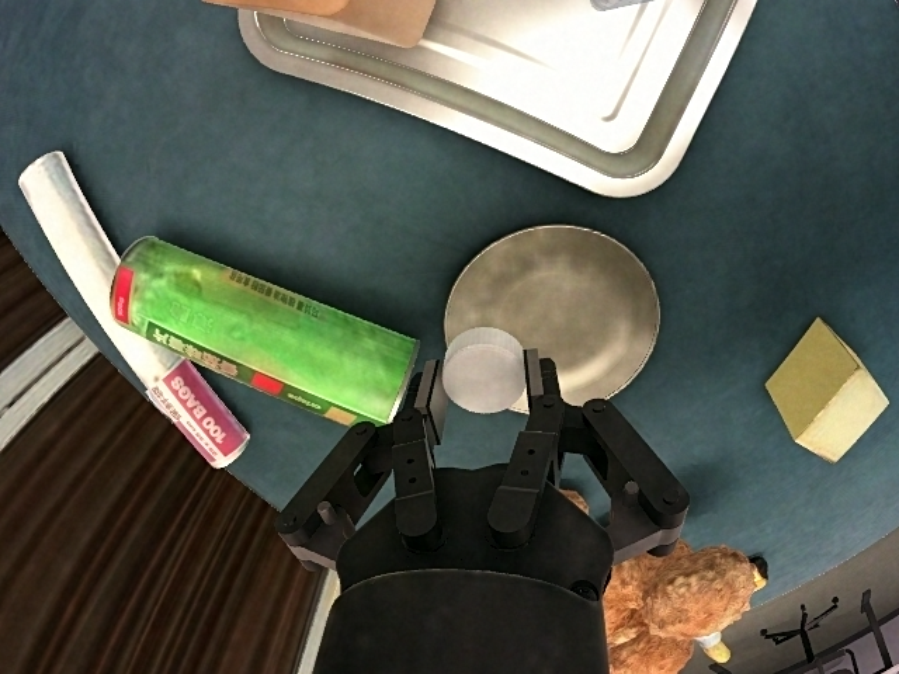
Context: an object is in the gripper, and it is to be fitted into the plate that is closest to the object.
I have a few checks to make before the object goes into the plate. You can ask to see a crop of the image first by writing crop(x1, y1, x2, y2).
crop(230, 20, 740, 530)
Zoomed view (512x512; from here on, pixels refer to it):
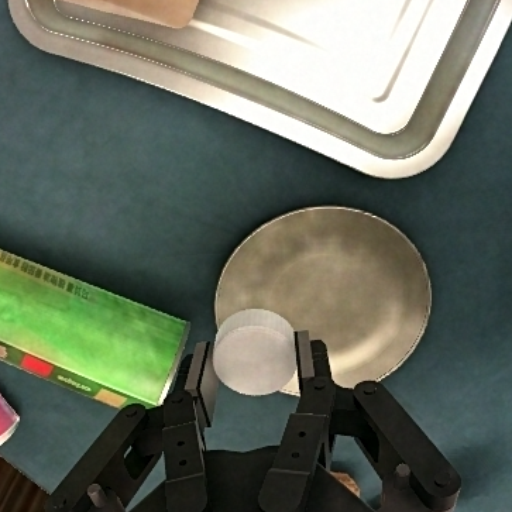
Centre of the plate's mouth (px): (325, 313)
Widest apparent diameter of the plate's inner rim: 211 px
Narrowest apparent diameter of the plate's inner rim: 183 px
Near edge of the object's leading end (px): (251, 308)
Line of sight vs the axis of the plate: 31.4°
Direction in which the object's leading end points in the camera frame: [0.11, -0.50, 0.86]
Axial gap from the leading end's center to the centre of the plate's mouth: 0.0514 m
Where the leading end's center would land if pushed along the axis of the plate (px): (258, 294)

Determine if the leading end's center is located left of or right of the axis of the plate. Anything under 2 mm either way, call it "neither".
Left

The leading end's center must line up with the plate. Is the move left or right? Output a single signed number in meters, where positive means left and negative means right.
-0.0382

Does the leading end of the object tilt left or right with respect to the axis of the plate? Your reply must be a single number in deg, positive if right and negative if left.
0.6

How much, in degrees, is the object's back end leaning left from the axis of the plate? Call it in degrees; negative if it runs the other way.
0.6

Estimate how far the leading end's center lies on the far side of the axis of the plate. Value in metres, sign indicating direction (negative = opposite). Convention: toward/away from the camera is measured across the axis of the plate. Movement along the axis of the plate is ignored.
-0.0171
